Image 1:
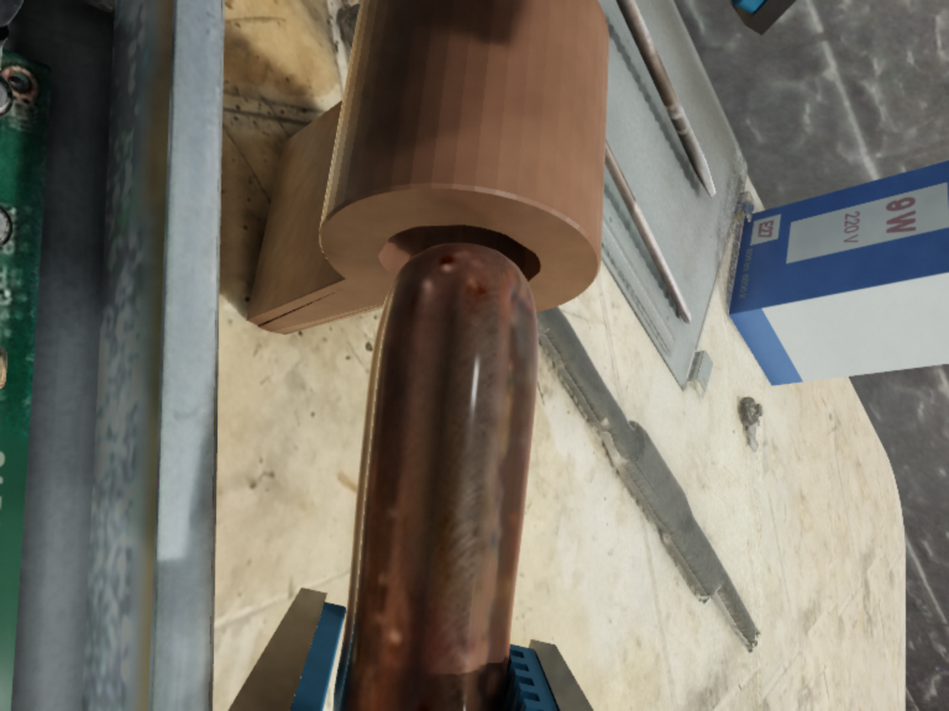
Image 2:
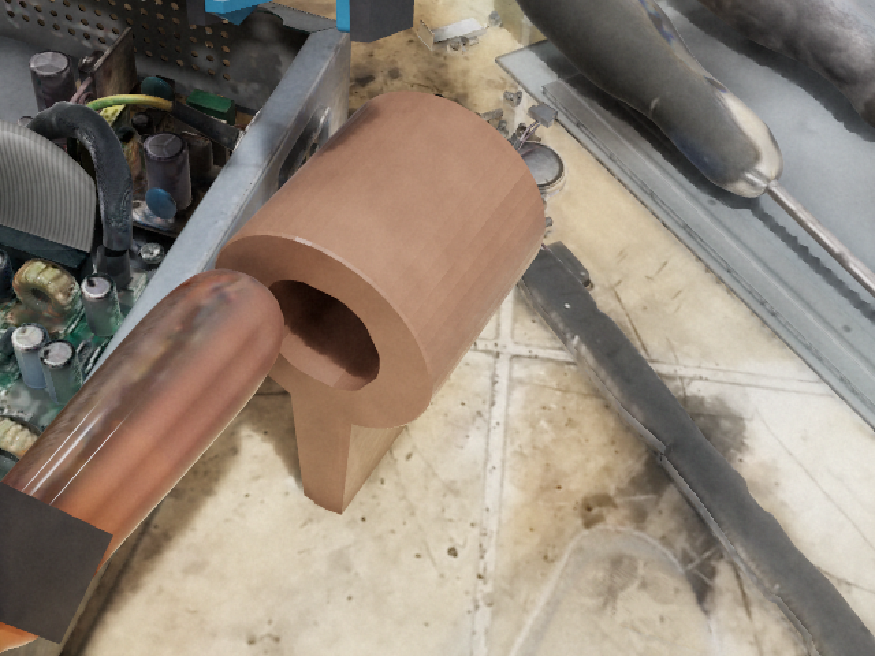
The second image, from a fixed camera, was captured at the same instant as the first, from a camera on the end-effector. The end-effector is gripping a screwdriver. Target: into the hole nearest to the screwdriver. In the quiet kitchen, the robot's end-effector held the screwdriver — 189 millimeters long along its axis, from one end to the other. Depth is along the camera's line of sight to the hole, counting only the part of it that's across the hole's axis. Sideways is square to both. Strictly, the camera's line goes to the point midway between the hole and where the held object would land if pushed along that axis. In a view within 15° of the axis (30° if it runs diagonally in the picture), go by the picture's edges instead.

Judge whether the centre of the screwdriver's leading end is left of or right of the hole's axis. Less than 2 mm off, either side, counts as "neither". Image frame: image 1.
neither
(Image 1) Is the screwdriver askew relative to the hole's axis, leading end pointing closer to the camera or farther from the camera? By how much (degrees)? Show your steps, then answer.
If it were straight, the screwdriver would be seen about 63° from end-on
It's seen about 64° from end-on
Its back end leans 64 - 63 = 1° farther from the camera, so its leading end points closer to the camera
Final answer: closer, 1°
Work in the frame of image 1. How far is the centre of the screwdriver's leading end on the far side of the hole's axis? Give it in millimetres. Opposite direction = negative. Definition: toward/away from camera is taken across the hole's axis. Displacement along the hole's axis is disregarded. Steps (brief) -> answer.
Image 1: leading end at (465, 254), hole at (459, 263)
Image 2: leading end at (254, 295), hole at (318, 337)
Let g be the gap along the axis, d the offset away from image 1's camera, and s the offset to the right in image 1
s ≈ 0.9 mm
In image 1 it looks -1.5 mm out along the axis: 0.9 g + 0.44 d = -1.5
In image 2 it looks -14.0 mm across the axis (right is positive): 0.93 d + 0.37 s = -14.0
Solving: g = 5.9 mm, d = -15.4 mm
Final answer: -15.4
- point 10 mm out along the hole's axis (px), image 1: (453, 314)
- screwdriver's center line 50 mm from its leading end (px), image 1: (431, 580)
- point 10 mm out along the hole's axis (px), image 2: (289, 371)
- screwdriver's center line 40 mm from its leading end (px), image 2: (117, 449)
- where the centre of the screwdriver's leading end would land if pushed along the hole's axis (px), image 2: (273, 275)
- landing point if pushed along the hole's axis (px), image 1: (469, 221)
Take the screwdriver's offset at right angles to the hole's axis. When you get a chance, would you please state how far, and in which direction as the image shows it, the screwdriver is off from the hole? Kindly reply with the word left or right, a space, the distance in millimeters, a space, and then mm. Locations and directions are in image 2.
left 14.2 mm
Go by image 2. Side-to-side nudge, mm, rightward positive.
14.2 mm
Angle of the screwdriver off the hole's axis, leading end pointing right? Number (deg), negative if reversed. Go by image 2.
-1
